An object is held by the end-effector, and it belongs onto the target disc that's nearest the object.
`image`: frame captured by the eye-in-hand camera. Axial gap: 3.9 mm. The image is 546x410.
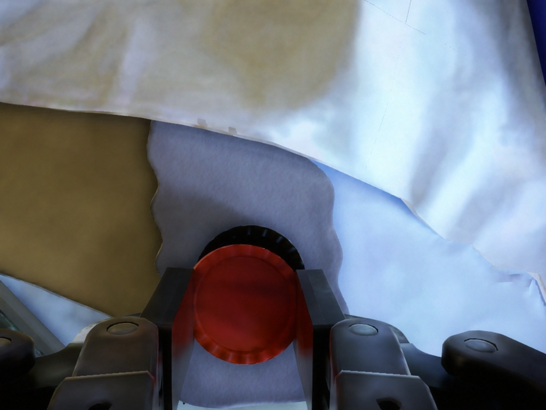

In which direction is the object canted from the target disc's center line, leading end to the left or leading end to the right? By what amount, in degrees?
0°
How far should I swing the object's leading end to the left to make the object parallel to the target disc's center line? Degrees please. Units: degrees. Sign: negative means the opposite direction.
0
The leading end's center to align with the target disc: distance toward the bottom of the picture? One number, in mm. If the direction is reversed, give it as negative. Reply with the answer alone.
-4.8
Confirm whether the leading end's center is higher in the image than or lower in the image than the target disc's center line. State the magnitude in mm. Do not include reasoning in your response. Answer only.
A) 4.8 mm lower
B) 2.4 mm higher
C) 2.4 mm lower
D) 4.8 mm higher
A
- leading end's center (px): (241, 301)
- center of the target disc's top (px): (250, 281)
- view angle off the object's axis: 9°
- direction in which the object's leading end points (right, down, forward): [-0.05, 0.04, 1.00]
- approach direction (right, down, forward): [-0.05, -0.05, 1.00]
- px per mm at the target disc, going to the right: 3.6
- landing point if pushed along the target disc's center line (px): (241, 298)
